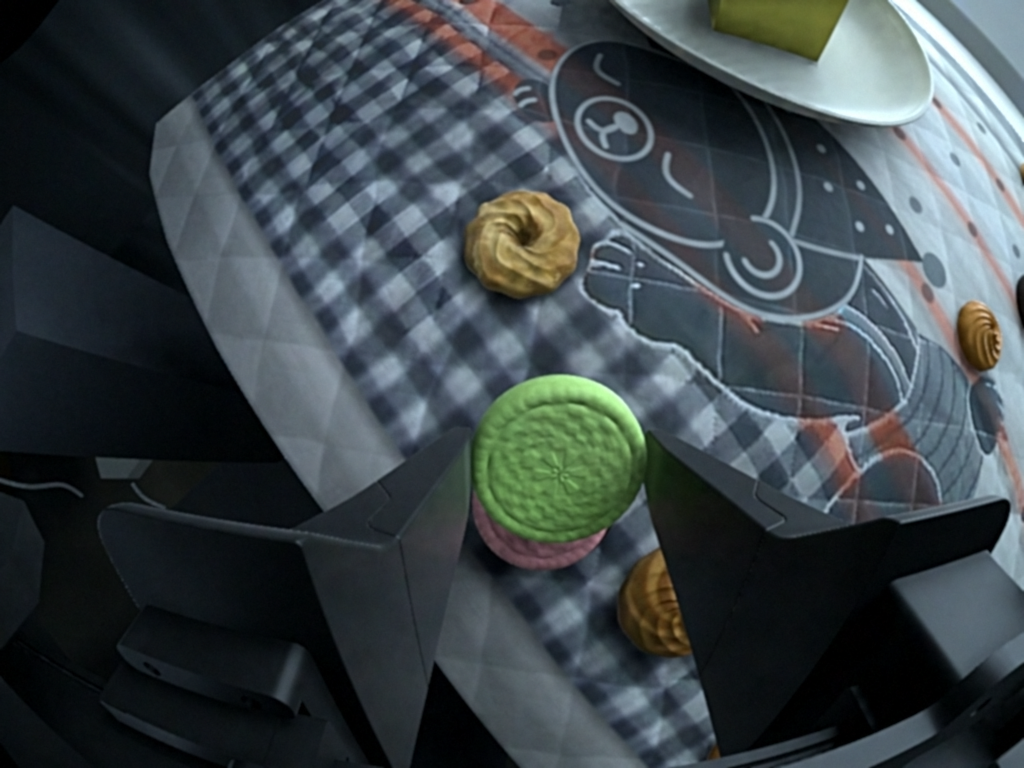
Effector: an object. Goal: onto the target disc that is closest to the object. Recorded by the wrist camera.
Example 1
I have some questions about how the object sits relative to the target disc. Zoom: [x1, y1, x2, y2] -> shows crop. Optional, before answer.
[410, 320, 770, 680]
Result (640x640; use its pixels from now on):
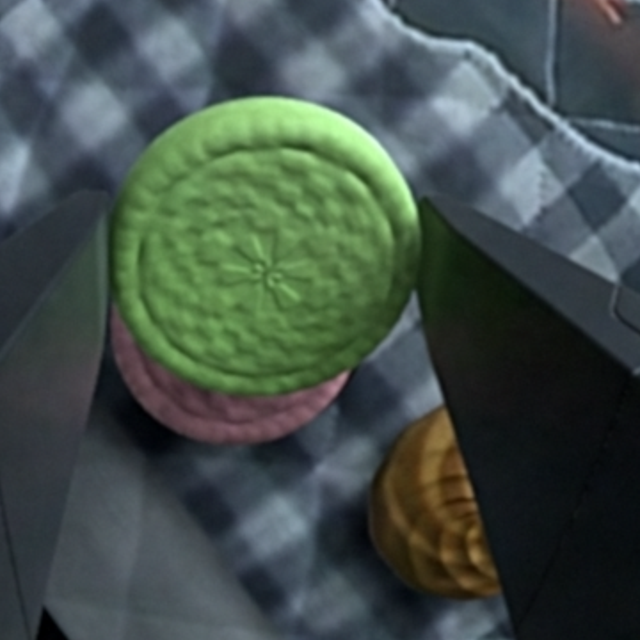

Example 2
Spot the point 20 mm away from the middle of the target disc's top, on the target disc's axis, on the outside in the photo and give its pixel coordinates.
(235, 341)

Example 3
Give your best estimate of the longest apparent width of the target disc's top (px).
247 px

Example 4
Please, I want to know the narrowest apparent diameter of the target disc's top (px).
241 px

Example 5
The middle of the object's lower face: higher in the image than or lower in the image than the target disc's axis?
higher

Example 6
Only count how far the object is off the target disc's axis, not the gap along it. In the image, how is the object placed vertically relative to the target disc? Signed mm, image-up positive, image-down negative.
+13 mm

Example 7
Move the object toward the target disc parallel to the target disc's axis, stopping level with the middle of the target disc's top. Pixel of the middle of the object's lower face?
(258, 239)

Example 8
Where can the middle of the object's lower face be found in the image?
(260, 239)

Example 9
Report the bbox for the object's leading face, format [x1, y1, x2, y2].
[111, 95, 406, 362]

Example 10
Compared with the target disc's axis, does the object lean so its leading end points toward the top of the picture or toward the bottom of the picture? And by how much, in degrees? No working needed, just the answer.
up, 26 degrees

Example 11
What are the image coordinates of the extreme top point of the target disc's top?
(234, 201)

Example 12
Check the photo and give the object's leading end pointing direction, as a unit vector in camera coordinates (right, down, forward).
[0.01, -0.29, 0.96]

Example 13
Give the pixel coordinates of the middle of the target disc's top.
(235, 325)
